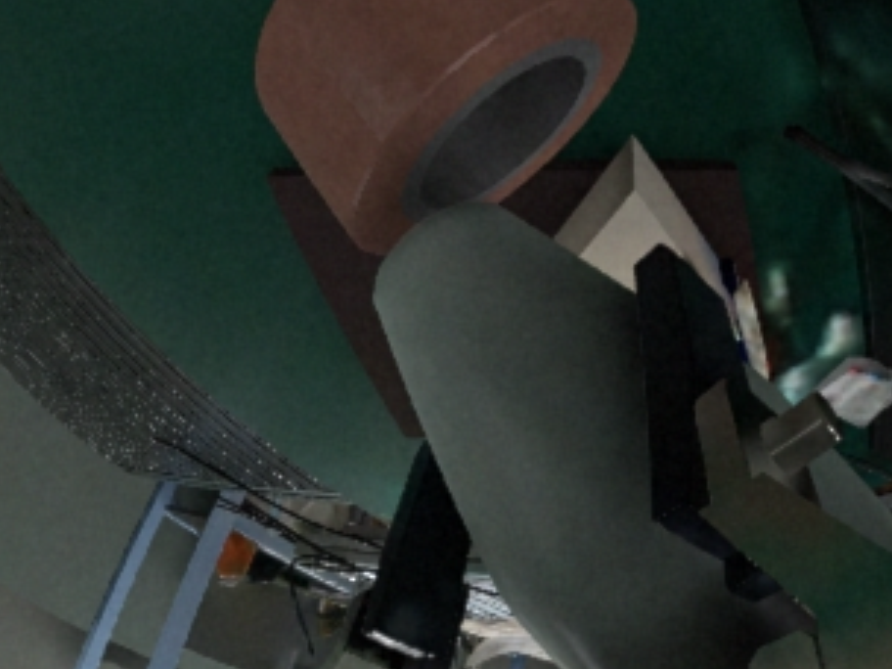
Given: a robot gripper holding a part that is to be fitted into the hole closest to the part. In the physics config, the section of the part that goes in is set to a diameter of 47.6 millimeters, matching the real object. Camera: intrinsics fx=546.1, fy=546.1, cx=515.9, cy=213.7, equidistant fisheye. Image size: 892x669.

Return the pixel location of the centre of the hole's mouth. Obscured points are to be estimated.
(506, 137)
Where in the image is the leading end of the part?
(419, 229)
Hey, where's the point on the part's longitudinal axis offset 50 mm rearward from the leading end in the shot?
(565, 413)
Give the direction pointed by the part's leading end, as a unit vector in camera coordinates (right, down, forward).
[-0.63, -0.75, 0.22]
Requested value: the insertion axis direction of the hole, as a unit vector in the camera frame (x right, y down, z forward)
[-0.64, -0.74, 0.22]
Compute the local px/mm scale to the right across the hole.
4.3
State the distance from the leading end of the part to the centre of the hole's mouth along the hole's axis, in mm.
5 mm
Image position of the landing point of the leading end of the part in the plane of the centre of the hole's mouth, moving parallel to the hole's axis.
(404, 211)
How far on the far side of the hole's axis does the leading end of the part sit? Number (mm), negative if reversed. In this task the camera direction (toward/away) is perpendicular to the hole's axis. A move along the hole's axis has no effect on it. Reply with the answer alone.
-6
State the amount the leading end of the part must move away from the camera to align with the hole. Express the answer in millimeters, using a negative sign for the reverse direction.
6
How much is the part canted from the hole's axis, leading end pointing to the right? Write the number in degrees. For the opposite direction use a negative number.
1
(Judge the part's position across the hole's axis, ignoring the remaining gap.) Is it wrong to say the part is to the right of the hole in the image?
Yes
